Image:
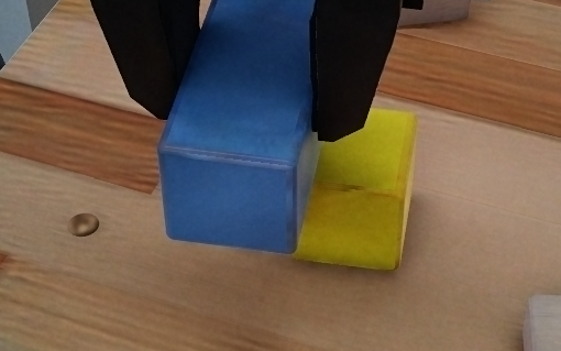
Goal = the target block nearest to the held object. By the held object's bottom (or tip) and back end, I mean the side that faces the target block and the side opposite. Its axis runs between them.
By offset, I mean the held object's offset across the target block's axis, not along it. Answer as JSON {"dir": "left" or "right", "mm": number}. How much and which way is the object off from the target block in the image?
{"dir": "left", "mm": 23.3}
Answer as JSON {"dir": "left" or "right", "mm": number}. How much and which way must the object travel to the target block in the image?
{"dir": "right", "mm": 23.3}
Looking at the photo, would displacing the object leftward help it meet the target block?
No
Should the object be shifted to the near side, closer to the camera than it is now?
No
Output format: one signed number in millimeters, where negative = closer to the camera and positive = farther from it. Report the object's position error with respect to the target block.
-15.0
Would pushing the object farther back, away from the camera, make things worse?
No
